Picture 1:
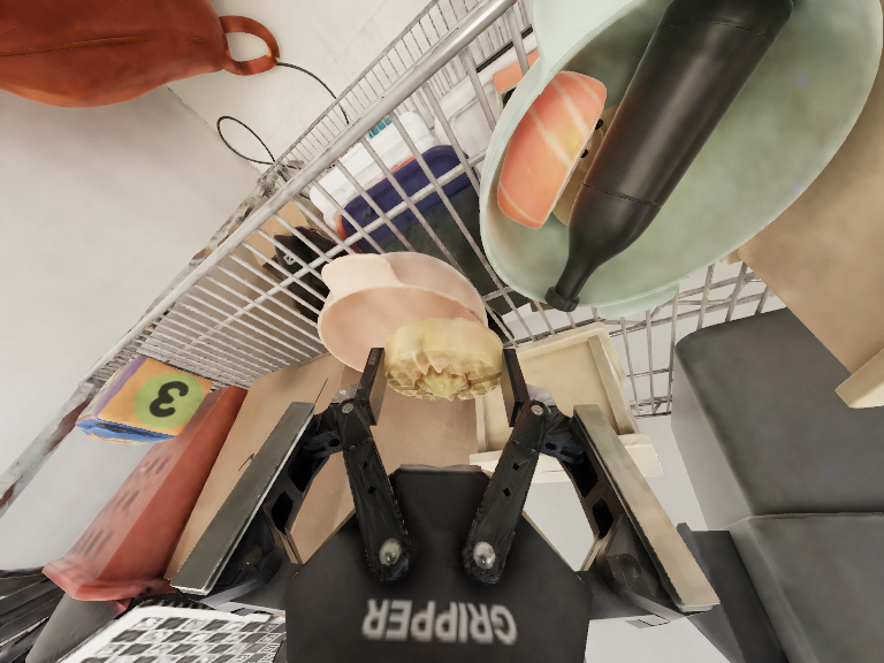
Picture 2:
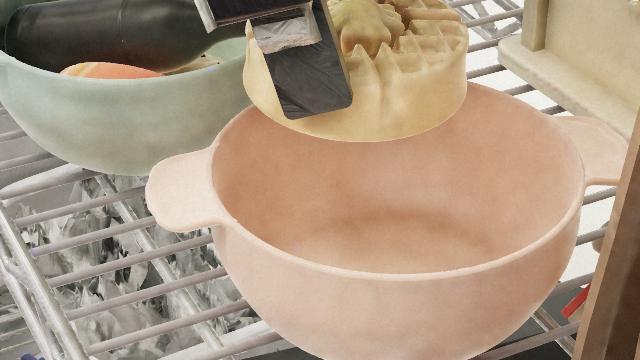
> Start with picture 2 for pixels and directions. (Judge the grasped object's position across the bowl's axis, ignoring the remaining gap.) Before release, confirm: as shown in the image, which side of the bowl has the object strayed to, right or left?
Left
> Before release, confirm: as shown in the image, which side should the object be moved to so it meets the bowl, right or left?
Right
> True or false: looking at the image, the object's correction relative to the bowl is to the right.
True
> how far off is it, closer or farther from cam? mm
farther, 28 mm
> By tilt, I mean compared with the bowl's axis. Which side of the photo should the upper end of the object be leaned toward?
The left.
